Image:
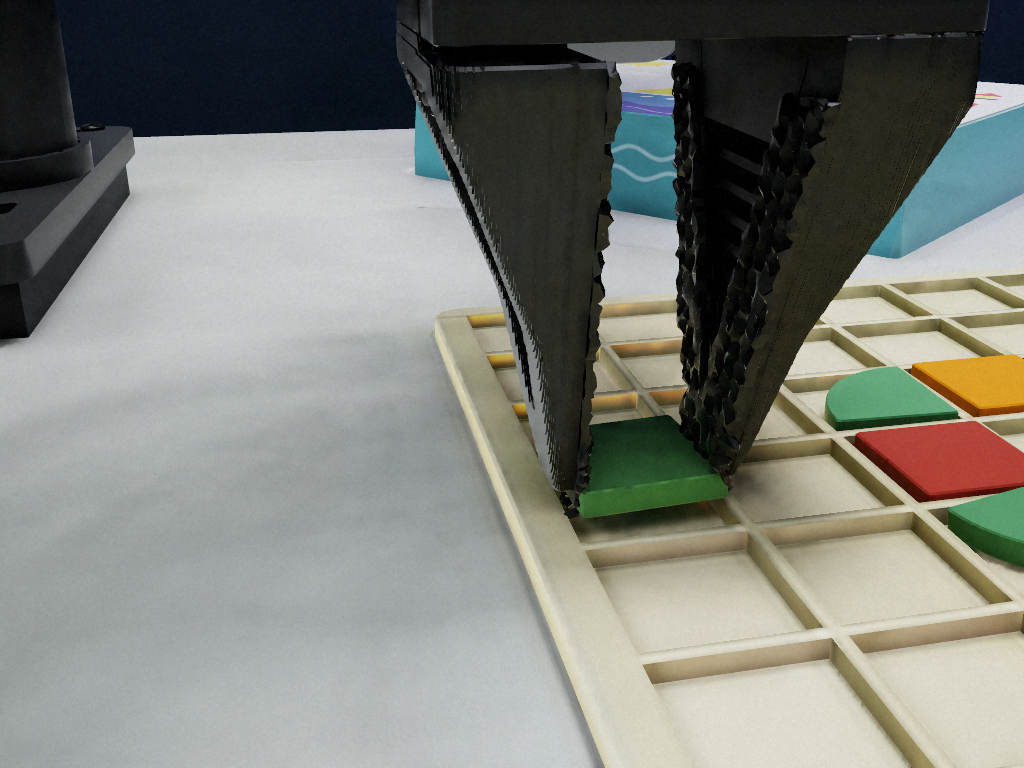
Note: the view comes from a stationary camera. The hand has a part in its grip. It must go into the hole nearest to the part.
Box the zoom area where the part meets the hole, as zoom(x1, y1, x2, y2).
zoom(500, 330, 830, 660)
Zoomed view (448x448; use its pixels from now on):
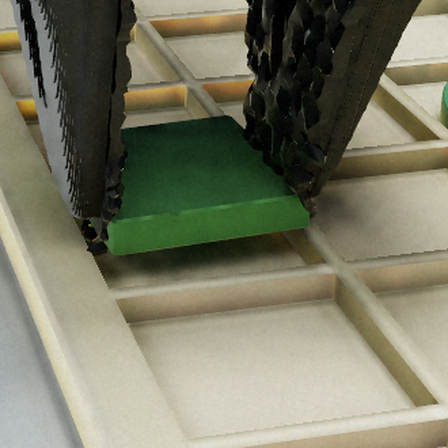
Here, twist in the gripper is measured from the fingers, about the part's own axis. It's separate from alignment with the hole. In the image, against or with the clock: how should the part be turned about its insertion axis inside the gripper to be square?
with the clock
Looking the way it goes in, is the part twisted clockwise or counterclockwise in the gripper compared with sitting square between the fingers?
It's twisted counterclockwise in the gripper.
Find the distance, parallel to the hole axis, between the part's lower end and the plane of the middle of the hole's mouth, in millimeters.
1.4 mm
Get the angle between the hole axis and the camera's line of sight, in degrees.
62°
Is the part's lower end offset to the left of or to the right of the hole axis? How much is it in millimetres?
Left, 1.4 mm
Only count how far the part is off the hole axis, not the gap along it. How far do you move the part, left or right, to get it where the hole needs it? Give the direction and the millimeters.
1.4 mm right
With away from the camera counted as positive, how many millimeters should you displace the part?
-4.5 mm
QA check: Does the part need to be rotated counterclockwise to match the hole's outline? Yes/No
No
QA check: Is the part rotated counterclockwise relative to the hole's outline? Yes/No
Yes
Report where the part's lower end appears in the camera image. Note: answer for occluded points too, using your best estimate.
(175, 197)
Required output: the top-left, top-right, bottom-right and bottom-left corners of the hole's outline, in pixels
(55, 186), (250, 166), (329, 264), (108, 289)
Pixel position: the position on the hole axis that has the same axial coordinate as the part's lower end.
(185, 213)
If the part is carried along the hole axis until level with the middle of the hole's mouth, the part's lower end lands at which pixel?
(175, 206)
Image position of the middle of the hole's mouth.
(185, 223)
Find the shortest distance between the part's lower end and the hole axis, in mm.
4.7 mm
